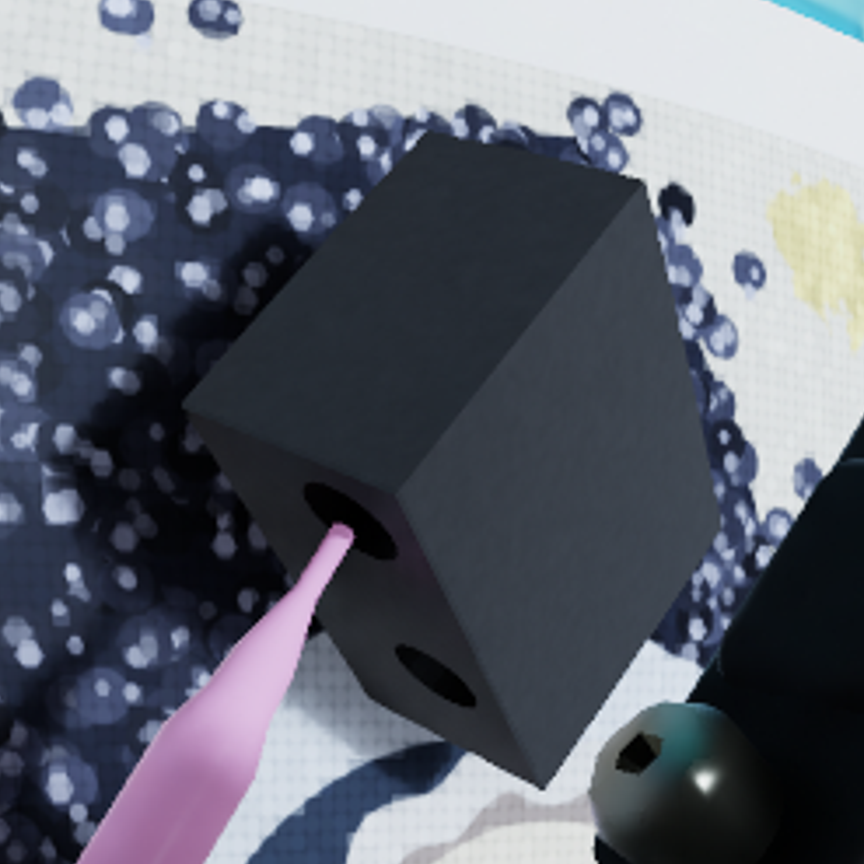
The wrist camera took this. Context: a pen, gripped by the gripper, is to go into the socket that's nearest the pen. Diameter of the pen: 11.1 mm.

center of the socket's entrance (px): (349, 522)
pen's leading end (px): (343, 531)
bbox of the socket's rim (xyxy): [302, 482, 397, 560]
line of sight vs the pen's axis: 63 deg
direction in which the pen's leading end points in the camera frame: [0.47, -0.80, 0.37]
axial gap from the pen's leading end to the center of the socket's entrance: 0.0013 m
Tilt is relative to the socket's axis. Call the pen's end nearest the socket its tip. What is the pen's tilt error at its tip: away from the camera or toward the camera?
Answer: The tip is off by 8° away from the camera.
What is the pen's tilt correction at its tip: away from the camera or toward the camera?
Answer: The tip needs 8° toward the camera.
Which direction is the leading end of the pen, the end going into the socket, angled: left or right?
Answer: left
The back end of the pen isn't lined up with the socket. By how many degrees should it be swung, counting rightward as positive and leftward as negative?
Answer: -6°
